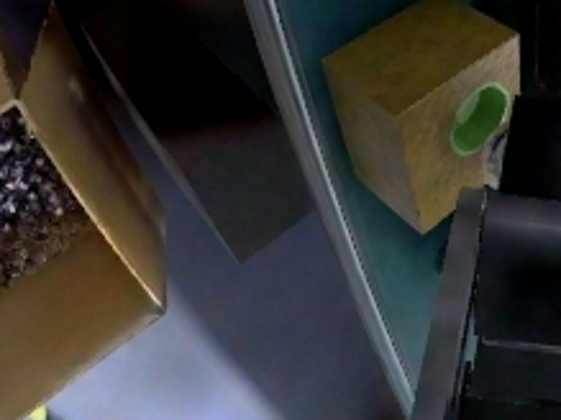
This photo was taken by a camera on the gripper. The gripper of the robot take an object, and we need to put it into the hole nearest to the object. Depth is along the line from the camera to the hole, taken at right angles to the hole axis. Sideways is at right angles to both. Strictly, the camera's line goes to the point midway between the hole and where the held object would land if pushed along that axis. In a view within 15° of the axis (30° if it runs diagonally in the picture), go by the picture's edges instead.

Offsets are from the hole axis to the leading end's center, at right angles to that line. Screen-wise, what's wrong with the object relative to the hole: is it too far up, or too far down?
It's too far down on the screen.

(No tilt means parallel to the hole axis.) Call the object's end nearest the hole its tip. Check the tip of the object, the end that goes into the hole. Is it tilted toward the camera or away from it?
Toward the camera

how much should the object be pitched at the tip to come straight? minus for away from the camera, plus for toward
-4.0°

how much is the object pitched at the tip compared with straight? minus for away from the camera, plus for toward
+4.0°

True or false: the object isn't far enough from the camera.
True

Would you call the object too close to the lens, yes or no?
Yes

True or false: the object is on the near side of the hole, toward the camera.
True
